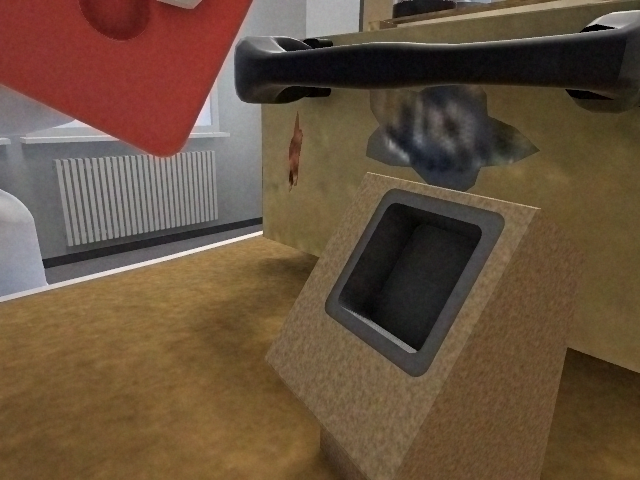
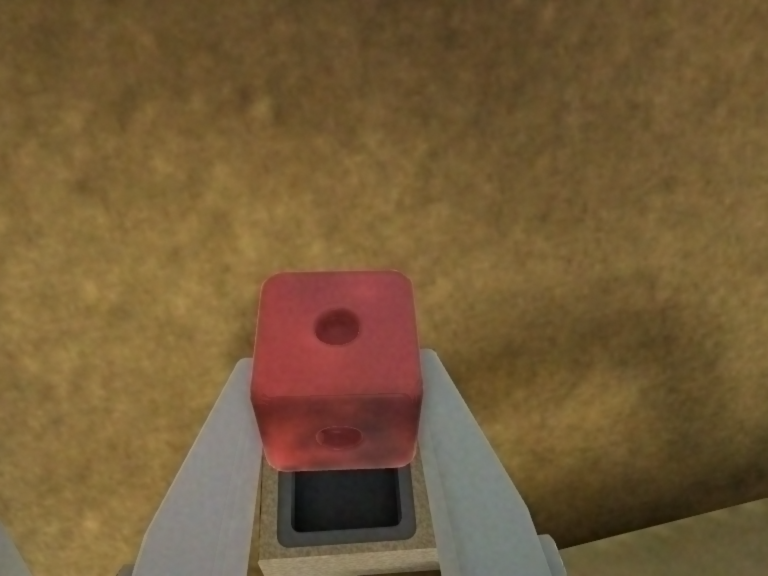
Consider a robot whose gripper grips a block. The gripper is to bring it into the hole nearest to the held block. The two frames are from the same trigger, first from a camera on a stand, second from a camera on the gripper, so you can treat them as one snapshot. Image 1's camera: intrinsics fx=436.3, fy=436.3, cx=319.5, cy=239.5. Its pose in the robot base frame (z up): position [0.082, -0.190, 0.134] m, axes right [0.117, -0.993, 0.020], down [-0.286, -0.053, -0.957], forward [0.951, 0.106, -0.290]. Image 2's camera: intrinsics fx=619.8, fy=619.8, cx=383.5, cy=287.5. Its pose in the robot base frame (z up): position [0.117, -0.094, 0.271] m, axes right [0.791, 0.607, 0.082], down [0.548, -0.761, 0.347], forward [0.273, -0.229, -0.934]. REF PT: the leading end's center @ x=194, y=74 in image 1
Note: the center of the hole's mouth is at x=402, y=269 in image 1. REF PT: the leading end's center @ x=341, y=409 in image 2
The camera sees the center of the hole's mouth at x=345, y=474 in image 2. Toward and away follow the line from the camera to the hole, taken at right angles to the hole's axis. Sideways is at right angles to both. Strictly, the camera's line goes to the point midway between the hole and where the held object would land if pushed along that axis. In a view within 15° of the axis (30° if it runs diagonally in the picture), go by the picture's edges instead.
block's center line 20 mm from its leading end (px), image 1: x=81, y=4
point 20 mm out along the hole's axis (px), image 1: x=355, y=240
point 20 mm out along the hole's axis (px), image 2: x=344, y=452
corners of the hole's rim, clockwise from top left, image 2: x=292, y=427, x=393, y=422, x=402, y=525, x=290, y=533
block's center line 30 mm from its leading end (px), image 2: x=337, y=334
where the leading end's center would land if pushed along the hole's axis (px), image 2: x=344, y=504
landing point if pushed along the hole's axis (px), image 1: x=420, y=237
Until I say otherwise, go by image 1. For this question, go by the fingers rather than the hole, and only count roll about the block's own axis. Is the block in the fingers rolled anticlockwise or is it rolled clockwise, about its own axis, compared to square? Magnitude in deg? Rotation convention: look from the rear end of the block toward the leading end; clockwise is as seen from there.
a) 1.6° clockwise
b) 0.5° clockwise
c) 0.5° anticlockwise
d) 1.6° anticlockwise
a
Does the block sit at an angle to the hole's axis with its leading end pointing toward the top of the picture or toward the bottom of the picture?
up
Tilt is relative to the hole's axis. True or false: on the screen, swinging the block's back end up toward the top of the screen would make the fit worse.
False
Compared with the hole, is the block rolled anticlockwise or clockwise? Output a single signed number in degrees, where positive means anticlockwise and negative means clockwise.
-1.7
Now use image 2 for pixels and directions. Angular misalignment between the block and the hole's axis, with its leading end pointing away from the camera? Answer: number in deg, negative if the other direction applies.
-4.7
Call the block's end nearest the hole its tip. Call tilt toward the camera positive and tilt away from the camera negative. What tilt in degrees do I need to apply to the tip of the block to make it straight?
-4.7°
